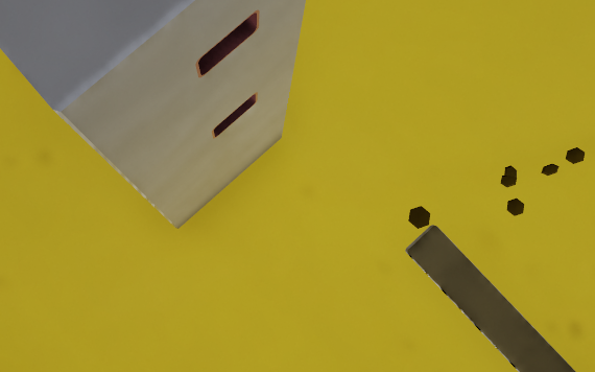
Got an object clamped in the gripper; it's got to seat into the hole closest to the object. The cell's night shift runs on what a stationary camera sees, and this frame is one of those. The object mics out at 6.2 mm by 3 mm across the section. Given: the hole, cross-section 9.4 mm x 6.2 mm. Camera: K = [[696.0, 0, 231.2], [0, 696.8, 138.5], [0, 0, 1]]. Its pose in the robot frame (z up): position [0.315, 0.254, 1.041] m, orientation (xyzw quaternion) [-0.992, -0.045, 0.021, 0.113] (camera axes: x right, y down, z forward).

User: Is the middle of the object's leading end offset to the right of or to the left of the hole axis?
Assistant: right
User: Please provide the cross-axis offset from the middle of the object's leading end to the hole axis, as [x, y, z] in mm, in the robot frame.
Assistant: [-5.3, -5.7, -3.6]
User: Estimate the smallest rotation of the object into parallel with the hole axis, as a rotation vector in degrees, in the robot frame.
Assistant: [-3, -3, -1]
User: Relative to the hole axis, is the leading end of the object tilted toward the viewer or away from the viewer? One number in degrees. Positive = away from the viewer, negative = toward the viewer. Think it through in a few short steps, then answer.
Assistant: If it were straight, the object would be seen about 95° from end-on
It's seen about 100° from end-on
Its tail end leans 100 - 95 = 5° away from the viewer, so its leading end points toward the viewer
Final answer: -5
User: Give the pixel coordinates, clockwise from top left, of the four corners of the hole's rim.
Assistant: (213, 129), (255, 92), (255, 103), (215, 137)
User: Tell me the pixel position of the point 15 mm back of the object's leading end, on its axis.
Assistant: (488, 309)
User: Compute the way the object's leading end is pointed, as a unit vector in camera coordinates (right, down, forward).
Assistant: [-0.68, -0.73, 0.11]
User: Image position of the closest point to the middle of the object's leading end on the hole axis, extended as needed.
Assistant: (379, 272)
